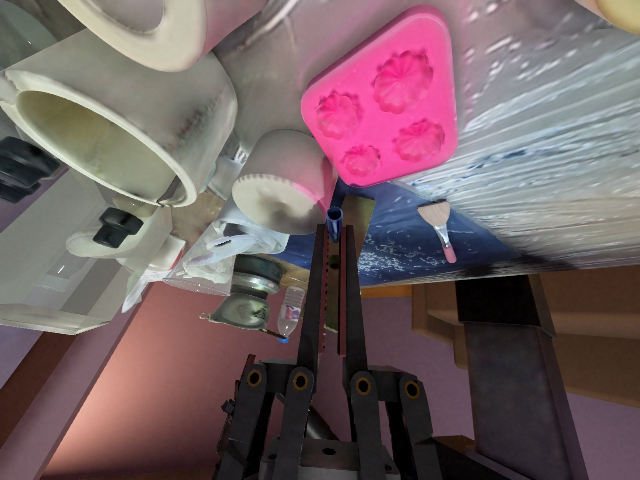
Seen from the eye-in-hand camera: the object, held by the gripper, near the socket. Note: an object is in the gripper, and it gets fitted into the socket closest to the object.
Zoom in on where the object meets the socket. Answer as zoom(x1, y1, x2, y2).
zoom(280, 200, 380, 300)
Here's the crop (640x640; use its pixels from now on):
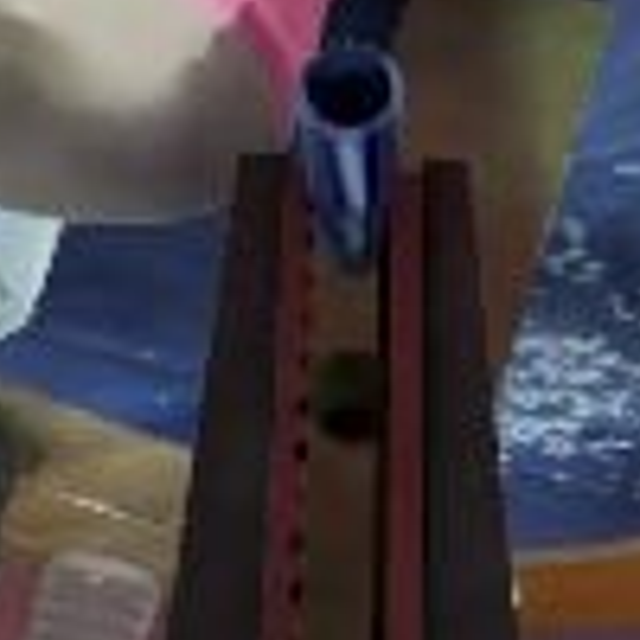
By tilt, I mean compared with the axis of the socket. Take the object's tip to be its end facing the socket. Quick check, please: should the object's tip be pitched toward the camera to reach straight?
Yes
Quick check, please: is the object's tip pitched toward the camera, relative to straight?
No
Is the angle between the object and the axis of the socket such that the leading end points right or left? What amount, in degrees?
Right, 1.2°
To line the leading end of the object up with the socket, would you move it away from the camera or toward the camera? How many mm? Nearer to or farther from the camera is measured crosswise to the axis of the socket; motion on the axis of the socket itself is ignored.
Toward, 4 mm
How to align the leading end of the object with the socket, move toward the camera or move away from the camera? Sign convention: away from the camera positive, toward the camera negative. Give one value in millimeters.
-4
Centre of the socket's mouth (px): (354, 396)
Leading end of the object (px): (355, 252)
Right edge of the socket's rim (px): (406, 398)
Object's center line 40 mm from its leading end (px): (349, 88)
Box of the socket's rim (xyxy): [304, 349, 405, 444]
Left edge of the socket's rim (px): (303, 394)
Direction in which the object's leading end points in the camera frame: [0.09, 0.33, 0.94]
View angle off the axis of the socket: 20.8°
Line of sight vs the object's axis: 19.4°
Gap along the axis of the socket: 32 mm
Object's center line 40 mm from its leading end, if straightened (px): (361, 30)
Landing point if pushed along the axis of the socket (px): (352, 364)
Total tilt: 7.9°
